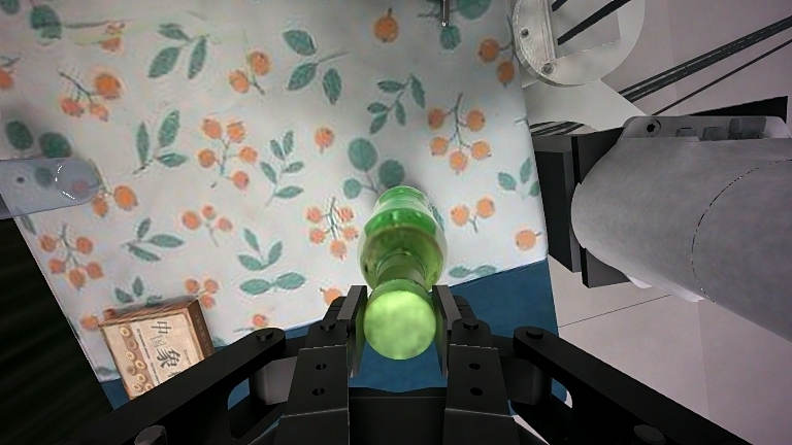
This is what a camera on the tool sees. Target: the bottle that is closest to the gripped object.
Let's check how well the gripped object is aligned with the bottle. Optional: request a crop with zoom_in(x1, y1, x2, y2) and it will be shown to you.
zoom_in(340, 230, 490, 380)
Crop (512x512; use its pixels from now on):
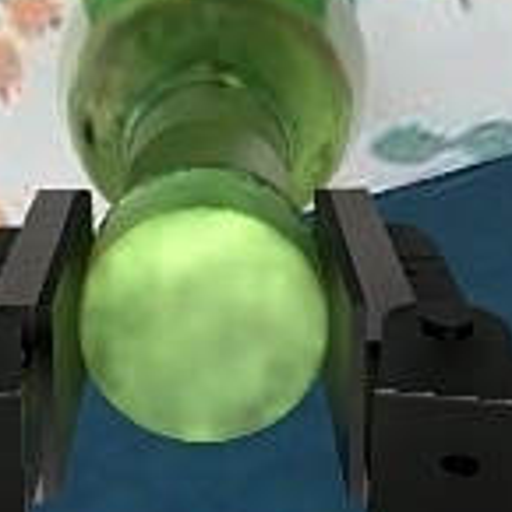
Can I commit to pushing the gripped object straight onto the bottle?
No. Swing the gripped object's tail end 5 deg further from the camera, pivoting on its leading end. Then slide it straight on.
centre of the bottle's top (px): (206, 198)
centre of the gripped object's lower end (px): (204, 272)
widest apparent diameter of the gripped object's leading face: 232 px
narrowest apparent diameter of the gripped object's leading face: 219 px
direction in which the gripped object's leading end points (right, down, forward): [0.02, -0.13, 0.99]
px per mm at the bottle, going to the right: 6.6
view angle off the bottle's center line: 24 deg
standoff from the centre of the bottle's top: 23.4 mm
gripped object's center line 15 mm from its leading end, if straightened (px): (202, 332)
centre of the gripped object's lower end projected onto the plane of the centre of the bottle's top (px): (207, 199)
